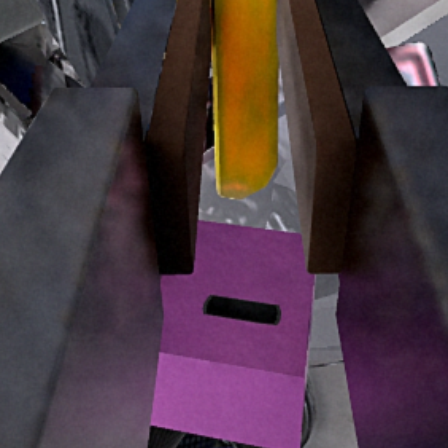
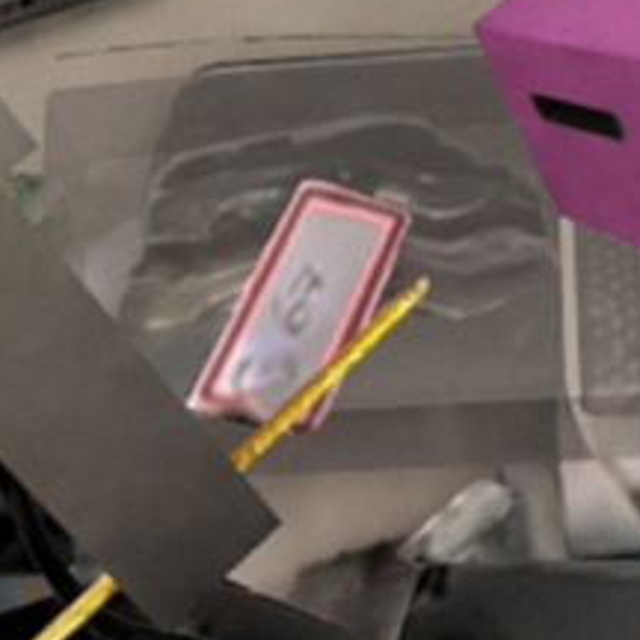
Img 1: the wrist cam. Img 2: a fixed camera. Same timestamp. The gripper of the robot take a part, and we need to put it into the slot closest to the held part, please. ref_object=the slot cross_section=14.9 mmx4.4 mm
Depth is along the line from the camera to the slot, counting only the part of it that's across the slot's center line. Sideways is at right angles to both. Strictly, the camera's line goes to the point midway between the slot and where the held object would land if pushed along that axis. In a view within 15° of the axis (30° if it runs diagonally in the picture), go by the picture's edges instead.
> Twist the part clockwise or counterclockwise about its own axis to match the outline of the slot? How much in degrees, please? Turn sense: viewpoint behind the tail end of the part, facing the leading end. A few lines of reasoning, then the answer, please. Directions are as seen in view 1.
Across its leading end, its midline runs from [226, 203] to [265, 191]
Matched to the slot, that would run from [225, 194] to [267, 199]
So it's rolled about 34° counterclockwise
Final answer: Clockwise, 34 degrees
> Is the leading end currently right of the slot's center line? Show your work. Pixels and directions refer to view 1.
Leading end at [246, 197], slot at [241, 309]
Gap along the axis ≈ 28.6 mm
Pushed straight in, it lands at [248, 293]
Its miss has a component of 7.5 px right
Scale that way ≈ 4.73 px/mm
Offset = 7.5 / 4.73 = 1.6 mm
Final answer: Yes
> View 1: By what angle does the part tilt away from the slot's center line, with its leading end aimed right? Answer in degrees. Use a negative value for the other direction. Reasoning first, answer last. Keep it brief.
Leading end at [246, 197]
30 mm back along its center line: [245, 57]
If it were straight, that would be at [242, 60]
The difference has a component of 2.7 px right
At about 6.28 px/mm, that's 2.7 / 6.28 = 0.4 mm
Its tail end leans asin(0.4 / 30) = 1° that way, so its leading end points left
Final answer: -1
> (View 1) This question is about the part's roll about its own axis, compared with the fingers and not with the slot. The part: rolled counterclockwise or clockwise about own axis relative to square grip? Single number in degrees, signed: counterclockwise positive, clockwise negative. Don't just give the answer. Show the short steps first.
Across its leading end, its midline runs from [226, 203] to [265, 191]
Square in the fingers, that would run from [225, 197] to [267, 196]
So it's rolled about 23° counterclockwise
Final answer: +23
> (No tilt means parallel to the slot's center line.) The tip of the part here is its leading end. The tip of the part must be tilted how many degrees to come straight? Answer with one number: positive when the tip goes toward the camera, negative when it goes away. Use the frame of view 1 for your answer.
-2°
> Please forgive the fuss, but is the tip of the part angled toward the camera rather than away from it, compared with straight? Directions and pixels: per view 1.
Yes
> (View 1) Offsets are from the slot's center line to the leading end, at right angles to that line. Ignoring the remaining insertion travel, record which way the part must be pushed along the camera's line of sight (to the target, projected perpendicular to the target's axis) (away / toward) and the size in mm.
Toward, 3.8 mm
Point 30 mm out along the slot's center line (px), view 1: [237, 207]
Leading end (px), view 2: [424, 280]
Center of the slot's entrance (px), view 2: [575, 116]
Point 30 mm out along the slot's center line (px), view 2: [406, 266]
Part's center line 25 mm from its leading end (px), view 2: [273, 422]
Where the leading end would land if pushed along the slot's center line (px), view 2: [582, 139]
